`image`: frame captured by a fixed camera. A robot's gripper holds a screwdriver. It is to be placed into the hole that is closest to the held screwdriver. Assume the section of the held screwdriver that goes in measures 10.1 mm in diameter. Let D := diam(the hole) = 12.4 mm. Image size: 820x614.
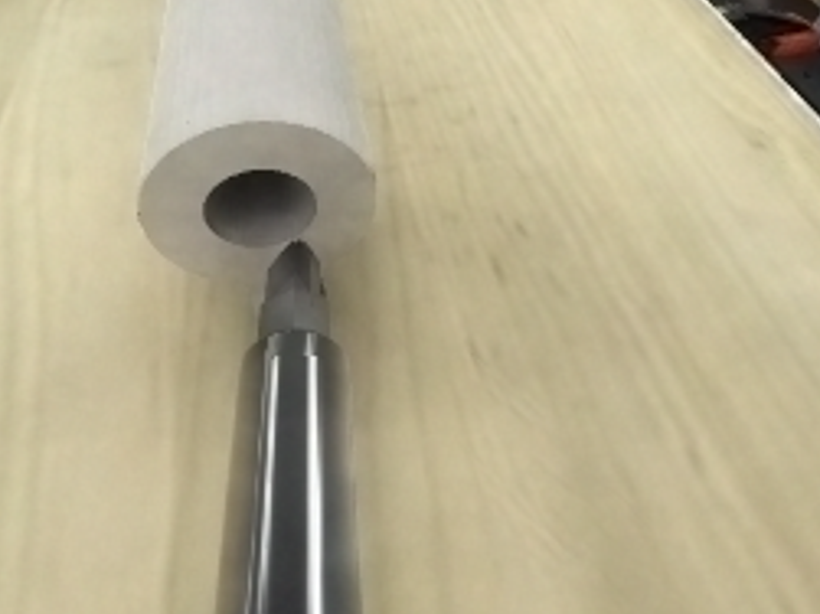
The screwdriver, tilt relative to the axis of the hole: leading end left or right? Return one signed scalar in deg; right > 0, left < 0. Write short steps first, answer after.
Leading end at [297, 247]
30 mm back along its center line: [290, 540]
If it were straight, that would be at [321, 557]
The difference has a component of 30.4 px left
At about 13.6 px/mm, that's 30.4 / 13.6 = 2.2 mm
Its tail end leans asin(2.2 / 30) = 4° that way, so its leading end points right
=> +4
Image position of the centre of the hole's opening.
[261, 210]
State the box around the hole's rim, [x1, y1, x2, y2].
[203, 169, 317, 247]
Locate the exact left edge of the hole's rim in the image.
[203, 214]
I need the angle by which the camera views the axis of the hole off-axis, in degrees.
47 deg
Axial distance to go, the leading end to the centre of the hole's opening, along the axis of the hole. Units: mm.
4.0 mm
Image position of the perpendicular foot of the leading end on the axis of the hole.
[261, 238]
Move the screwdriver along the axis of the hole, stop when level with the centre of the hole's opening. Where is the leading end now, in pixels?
[295, 219]
